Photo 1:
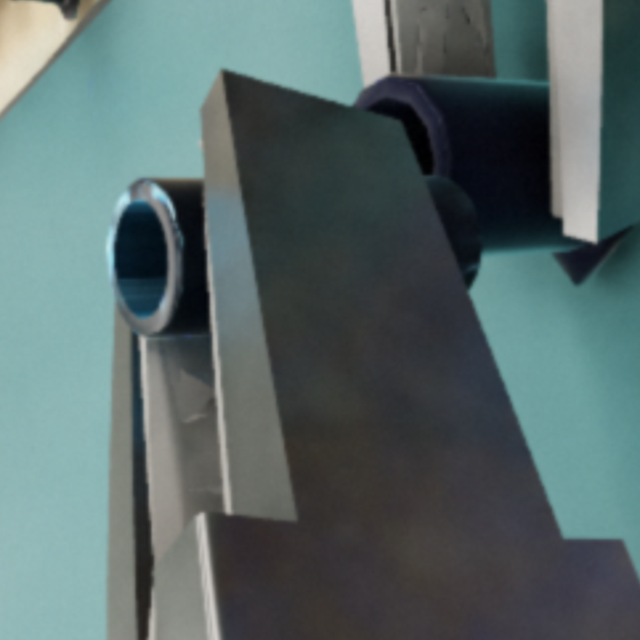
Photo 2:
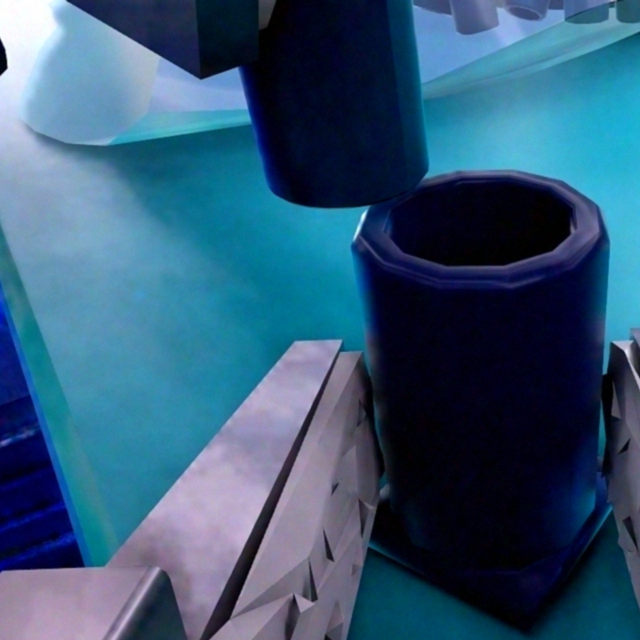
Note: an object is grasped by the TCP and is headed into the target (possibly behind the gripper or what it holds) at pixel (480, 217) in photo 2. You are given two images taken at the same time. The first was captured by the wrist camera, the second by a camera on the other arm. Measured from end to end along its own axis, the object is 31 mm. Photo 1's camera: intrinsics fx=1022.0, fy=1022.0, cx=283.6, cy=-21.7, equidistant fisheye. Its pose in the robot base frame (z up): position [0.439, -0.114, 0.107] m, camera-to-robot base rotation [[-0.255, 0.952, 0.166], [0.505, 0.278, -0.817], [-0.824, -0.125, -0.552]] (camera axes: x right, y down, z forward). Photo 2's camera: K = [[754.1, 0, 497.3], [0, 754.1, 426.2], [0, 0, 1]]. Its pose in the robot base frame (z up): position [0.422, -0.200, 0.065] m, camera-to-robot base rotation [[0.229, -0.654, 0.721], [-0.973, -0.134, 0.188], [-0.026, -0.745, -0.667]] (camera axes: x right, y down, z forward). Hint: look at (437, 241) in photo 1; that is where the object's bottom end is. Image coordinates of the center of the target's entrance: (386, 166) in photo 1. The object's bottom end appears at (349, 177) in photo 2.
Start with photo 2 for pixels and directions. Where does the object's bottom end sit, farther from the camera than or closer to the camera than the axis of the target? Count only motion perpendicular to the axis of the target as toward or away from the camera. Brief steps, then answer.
Photo 2: leading end at (349, 177), target at (480, 217)
Photo 1: leading end at (437, 241), target at (386, 166)
Let g be the gap along the axis, d the offset away from photo 2's camera, and s the offset to the right in photo 2
s ≈ -9.5 mm
In photo 2 it looks 3.5 mm out along the axis: 0.9 g + 0.44 d + 0.04 s = 3.5
In photo 1 it looks 7.1 mm across the axis (down is positive): 1.0 d - 0.06 s = 7.1
Solving: g = 1.1 mm, d = 6.5 mm
Final answer: Farther

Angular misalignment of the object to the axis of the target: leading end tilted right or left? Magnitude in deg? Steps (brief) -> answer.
Leading end at (349, 177)
10 mm back along its center line: (325, 37)
If it were straight, that would be at (327, 37)
The difference has a component of 1.8 px left
At about 14.56 px/mm, that's 1.8 / 14.56 = 0.1 mm
Its rear end leans asin(0.1 / 10) = 1° that way, so its leading end points right
Final answer: Right, 1°

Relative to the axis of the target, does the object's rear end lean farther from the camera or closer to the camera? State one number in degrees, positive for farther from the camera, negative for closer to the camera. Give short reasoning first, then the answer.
If it were straight, the object would be seen about 67° from end-on
It's seen about 68° from end-on
Its rear end leans 68 - 67 = 1° farther from the camera, so its leading end points closer to the camera
Final answer: 1
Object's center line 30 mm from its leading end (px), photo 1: (151, 258)
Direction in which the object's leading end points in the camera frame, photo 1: [0.82, 0.11, 0.56]
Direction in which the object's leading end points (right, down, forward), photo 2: [0.04, 0.76, 0.65]
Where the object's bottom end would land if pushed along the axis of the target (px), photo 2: (352, 190)
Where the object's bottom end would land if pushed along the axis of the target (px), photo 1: (446, 241)

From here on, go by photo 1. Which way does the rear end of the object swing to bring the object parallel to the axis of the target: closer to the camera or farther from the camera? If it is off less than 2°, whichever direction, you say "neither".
neither

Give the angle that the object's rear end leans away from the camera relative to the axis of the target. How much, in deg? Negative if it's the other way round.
-1
